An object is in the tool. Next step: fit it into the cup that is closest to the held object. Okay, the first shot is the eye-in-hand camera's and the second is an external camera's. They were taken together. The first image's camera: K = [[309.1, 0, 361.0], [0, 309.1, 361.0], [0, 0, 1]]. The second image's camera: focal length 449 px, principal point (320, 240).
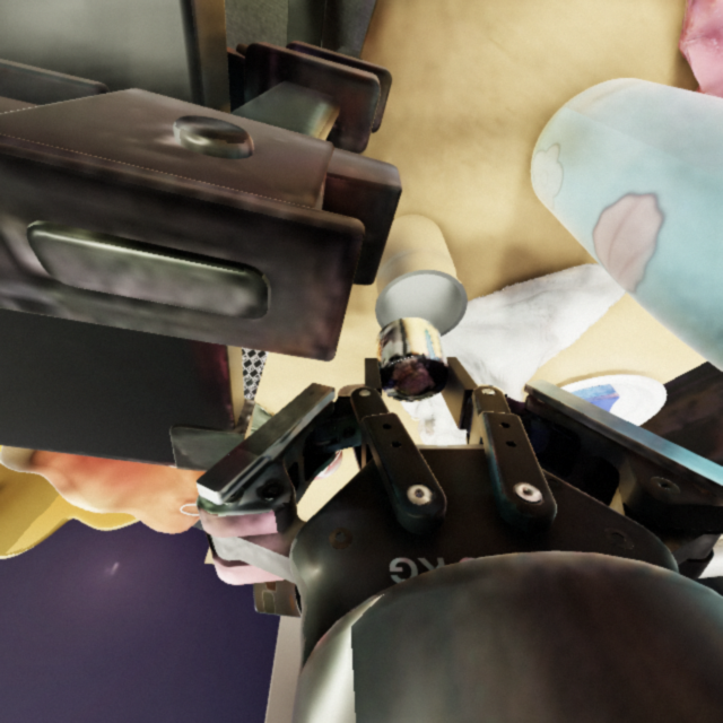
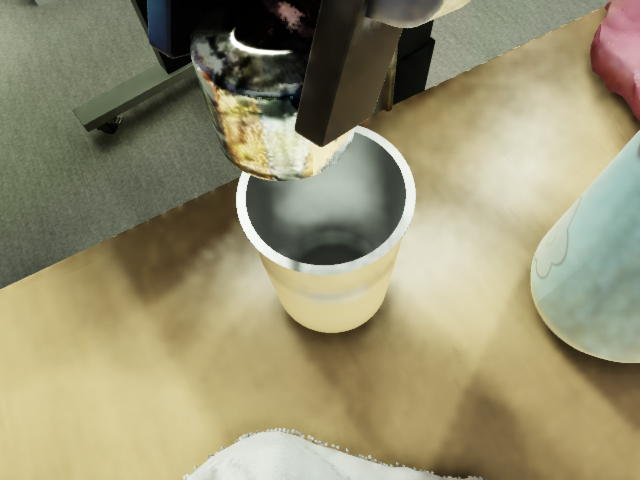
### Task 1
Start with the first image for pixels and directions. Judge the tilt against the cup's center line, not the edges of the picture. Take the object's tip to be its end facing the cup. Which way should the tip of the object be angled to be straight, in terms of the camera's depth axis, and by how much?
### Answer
Toward the camera, 3°
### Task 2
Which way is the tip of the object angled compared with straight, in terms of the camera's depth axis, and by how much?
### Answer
Away from the camera, 3°
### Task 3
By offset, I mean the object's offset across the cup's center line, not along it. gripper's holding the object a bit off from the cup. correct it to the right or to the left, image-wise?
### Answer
to the right
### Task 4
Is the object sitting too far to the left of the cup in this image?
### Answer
Yes
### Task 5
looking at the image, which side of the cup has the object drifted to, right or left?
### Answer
left
